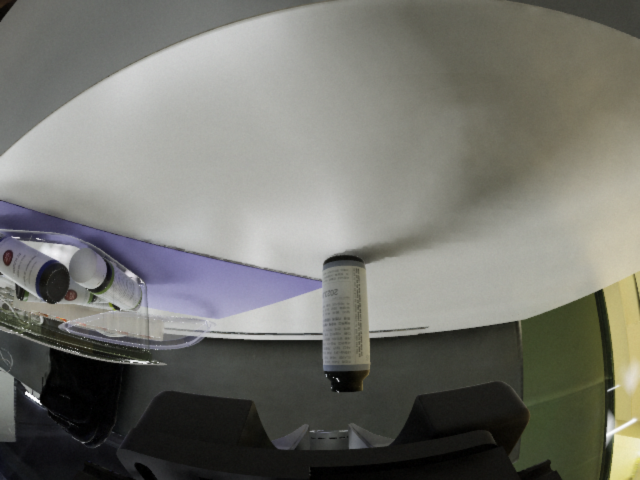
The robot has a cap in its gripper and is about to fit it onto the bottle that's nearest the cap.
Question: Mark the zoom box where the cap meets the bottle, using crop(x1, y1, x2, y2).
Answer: crop(280, 370, 390, 480)
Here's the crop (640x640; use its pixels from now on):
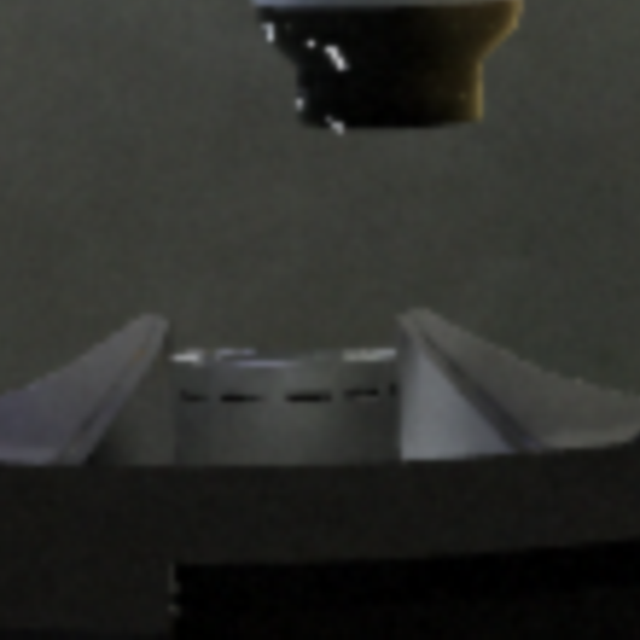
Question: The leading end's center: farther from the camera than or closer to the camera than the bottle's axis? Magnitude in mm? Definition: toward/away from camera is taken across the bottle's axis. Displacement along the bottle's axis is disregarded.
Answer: Unclear from this view: probably between 5.0 mm closer and 15.0 mm farther. I'd look again from closer, or from another side.
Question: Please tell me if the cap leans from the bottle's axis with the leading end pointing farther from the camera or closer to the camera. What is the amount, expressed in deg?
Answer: 10.6 degrees farther
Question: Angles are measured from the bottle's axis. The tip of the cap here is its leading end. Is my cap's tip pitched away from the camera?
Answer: Yes.
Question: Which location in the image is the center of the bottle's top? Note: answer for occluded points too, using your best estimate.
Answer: [389, 119]
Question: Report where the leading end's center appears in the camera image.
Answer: [285, 355]
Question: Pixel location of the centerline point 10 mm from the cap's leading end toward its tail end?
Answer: [286, 457]
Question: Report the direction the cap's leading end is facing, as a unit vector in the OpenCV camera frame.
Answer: [-0.01, -0.83, 0.56]
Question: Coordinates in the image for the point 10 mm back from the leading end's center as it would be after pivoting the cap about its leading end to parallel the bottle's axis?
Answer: [285, 453]
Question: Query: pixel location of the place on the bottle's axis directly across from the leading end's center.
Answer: [391, 373]
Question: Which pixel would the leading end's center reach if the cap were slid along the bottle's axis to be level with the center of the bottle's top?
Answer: [284, 112]
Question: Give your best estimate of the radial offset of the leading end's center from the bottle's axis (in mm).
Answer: 12.1
